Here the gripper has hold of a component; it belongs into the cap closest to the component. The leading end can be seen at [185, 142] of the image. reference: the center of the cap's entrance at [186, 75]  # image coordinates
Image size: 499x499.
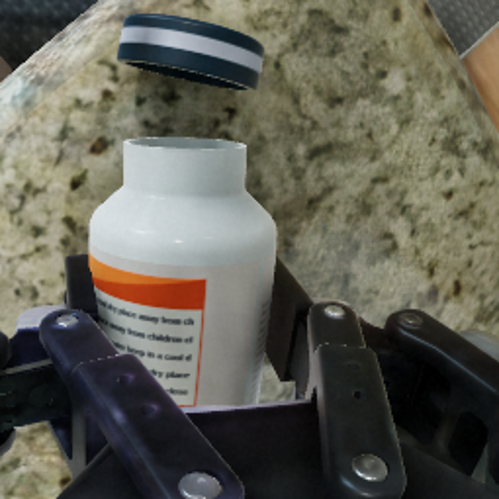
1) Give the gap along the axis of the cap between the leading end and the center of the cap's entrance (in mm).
18.0 mm
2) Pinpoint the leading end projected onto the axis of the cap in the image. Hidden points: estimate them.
[173, 138]
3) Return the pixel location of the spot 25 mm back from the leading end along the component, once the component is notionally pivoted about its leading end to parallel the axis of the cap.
[164, 235]
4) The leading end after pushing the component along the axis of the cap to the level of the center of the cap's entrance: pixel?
[199, 74]
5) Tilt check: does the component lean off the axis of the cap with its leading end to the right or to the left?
Left
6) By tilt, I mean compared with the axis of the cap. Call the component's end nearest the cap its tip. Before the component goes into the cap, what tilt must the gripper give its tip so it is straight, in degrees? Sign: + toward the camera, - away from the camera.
-3.3°
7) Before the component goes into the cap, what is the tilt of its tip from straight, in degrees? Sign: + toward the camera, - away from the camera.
+3.3°
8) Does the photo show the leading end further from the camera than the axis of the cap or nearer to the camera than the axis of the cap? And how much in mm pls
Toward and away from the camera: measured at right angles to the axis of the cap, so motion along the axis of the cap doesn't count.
Unclear from this view: somewhere between 33.0 mm nearer and 3.0 mm nearer. A closer look or another angle would help.
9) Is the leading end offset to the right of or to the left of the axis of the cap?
Right
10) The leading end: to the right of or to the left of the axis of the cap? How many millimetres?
Right, 3.2 mm
